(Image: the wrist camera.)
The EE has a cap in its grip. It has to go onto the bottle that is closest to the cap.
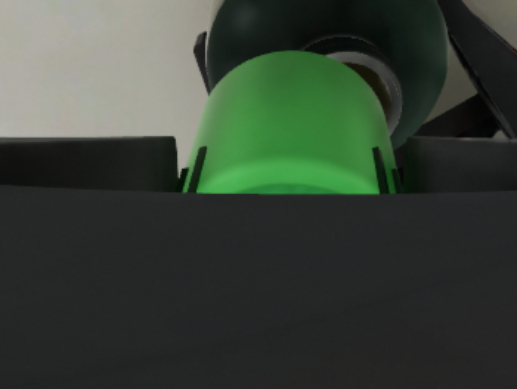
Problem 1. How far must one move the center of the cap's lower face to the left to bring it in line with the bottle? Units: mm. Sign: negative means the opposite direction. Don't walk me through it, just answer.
-11.4
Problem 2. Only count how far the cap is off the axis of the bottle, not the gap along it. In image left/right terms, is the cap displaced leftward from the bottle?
Yes
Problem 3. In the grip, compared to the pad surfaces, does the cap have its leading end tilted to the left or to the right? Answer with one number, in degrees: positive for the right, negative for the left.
0.5
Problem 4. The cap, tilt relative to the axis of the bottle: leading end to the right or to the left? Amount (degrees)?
4.6° right
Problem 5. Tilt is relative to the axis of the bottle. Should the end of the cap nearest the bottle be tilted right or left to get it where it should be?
left
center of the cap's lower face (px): [292, 138]
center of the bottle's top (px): [344, 109]
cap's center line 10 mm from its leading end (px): [291, 163]
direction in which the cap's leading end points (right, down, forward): [0.05, -0.34, 0.94]
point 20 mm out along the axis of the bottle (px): [358, 155]
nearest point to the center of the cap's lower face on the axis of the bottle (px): [352, 136]
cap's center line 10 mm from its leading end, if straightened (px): [296, 163]
